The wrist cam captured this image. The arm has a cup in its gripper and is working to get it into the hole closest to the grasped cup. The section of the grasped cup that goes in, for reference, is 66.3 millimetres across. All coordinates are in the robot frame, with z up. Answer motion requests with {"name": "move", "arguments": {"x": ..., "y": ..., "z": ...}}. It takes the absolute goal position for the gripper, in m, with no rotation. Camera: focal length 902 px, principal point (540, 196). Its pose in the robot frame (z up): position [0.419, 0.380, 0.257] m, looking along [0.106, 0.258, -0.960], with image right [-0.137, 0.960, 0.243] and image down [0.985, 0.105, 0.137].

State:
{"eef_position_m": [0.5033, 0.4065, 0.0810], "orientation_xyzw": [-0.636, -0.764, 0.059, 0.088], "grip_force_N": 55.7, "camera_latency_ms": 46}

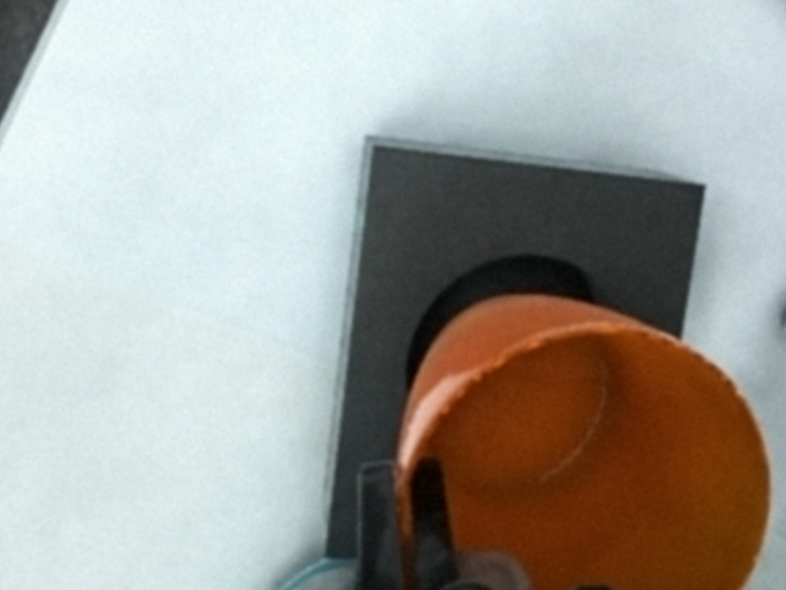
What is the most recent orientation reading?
[-0.636, -0.764, 0.059, 0.088]
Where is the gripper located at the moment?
[0.5033, 0.4065, 0.0810]
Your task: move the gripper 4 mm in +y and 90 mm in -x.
{"name": "move", "arguments": {"x": 0.4133, "y": 0.4105, "z": 0.0810}}
